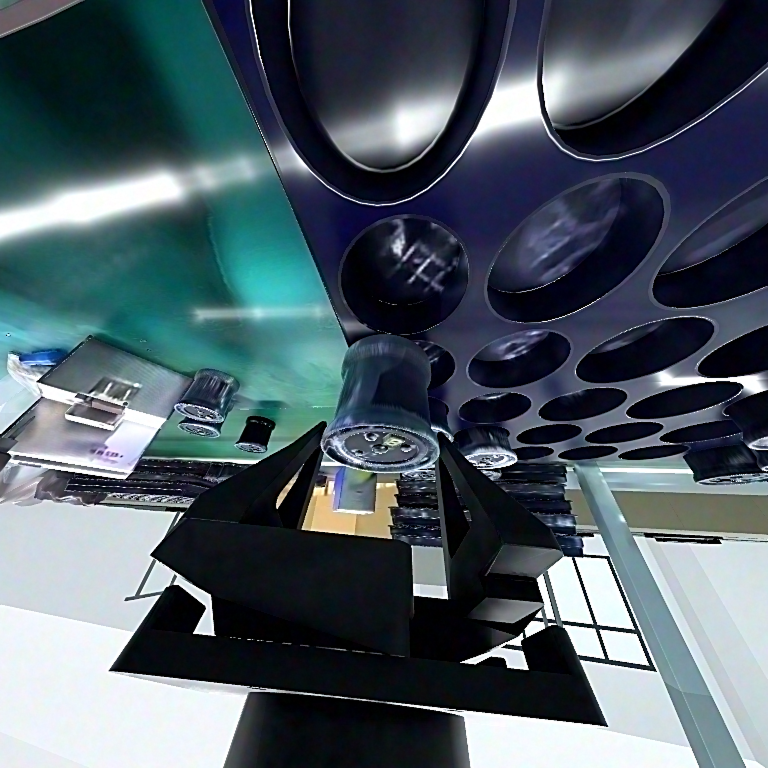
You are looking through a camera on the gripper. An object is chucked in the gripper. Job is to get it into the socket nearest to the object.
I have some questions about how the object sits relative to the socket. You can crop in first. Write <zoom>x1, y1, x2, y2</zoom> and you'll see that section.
<zoom>250, 230, 540, 520</zoom>
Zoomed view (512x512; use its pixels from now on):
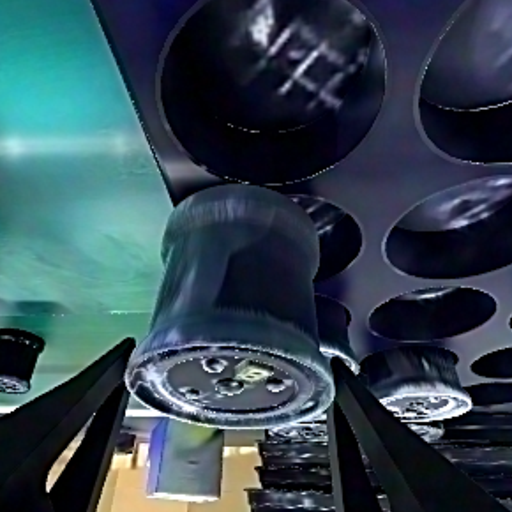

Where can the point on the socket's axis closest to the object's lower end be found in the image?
(285, 261)

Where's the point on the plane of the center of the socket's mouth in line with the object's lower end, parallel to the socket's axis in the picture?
(241, 230)

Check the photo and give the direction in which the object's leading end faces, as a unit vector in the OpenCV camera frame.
[0.06, -0.77, 0.64]

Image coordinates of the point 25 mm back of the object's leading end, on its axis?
(237, 287)

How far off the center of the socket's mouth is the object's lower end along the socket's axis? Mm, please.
8.3 mm

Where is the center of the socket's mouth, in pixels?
(285, 247)

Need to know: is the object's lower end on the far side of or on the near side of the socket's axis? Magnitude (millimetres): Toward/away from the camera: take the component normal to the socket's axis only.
12.4 mm to the near side

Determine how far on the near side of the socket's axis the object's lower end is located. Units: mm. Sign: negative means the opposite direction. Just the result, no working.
12.4

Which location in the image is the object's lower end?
(240, 244)

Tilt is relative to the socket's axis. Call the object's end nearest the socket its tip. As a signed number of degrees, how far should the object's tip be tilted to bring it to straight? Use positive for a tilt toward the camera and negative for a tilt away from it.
+5°

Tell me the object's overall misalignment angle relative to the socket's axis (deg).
5
